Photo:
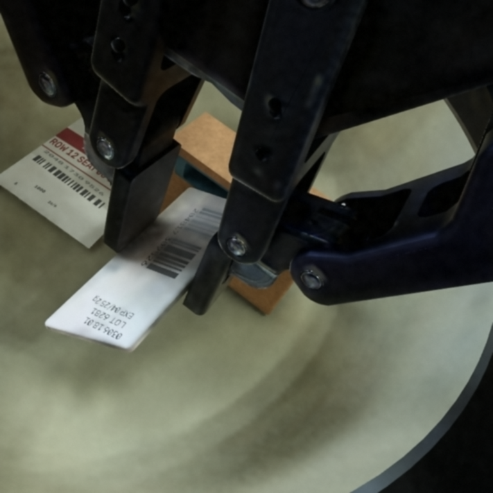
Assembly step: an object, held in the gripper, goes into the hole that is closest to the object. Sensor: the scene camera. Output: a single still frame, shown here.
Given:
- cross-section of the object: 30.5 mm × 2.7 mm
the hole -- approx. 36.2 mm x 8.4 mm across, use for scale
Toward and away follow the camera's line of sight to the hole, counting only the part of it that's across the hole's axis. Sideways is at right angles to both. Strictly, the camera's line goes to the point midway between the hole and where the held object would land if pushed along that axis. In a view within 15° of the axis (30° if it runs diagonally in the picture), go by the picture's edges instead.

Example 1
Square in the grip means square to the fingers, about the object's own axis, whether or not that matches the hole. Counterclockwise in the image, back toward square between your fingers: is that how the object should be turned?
No
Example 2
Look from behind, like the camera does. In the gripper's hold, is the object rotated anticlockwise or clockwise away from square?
It's rotated anticlockwise by 26 degrees.
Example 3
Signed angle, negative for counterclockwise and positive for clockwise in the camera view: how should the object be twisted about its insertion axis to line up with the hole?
24°
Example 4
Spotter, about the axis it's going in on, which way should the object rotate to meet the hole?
Clockwise
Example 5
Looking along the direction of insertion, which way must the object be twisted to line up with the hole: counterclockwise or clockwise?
clockwise
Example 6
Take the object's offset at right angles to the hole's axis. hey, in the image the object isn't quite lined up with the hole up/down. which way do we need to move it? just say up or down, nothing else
up
